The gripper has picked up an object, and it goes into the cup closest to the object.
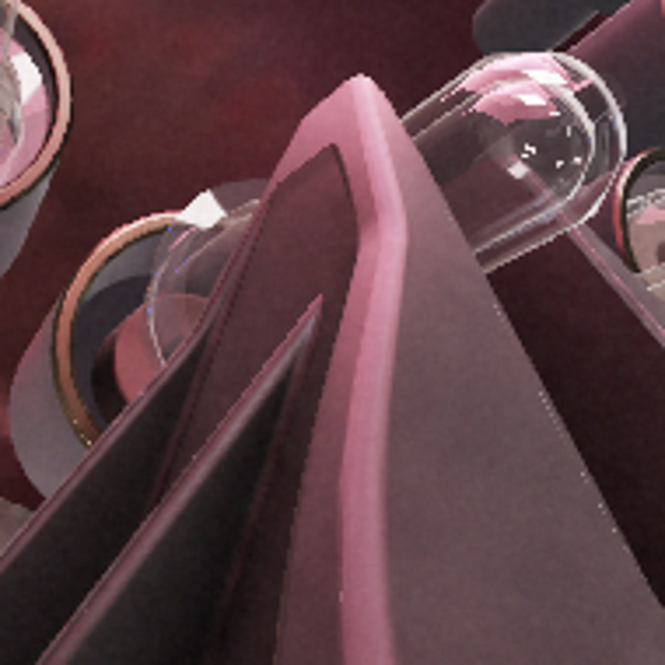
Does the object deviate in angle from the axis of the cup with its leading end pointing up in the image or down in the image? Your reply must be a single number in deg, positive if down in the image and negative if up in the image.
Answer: 1
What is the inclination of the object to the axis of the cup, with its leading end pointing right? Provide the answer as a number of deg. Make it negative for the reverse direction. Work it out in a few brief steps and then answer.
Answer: Leading end at (232, 328)
50 mm back along its center line: (452, 189)
If it were straight, that would be at (410, 192)
The difference has a component of 44.6 px right
At about 9.92 px/mm, that's 44.6 / 9.92 = 4.5 mm
Its back end leans asin(4.5 / 50) = 5° that way, so its leading end points left
Answer: -5
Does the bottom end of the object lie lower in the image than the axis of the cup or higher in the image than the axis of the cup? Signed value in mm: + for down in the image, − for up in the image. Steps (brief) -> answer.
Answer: Leading end at (232, 328), cup at (203, 346)
Gap along the axis ≈ 4.4 mm
Pushed straight in, it lands at (222, 336)
Its miss has a component of 12.1 px up in the image
Scale that way ≈ 7.35 px/mm
Offset = 12.1 / 7.35 = 1.6 mm
Answer: -1.6
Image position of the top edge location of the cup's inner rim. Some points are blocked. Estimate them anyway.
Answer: (211, 227)
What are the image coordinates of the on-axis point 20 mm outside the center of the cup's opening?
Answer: (252, 307)
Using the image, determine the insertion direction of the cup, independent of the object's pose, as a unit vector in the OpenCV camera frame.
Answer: [-0.42, 0.39, 0.82]
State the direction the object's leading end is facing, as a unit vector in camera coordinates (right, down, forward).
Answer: [-0.50, 0.40, 0.77]
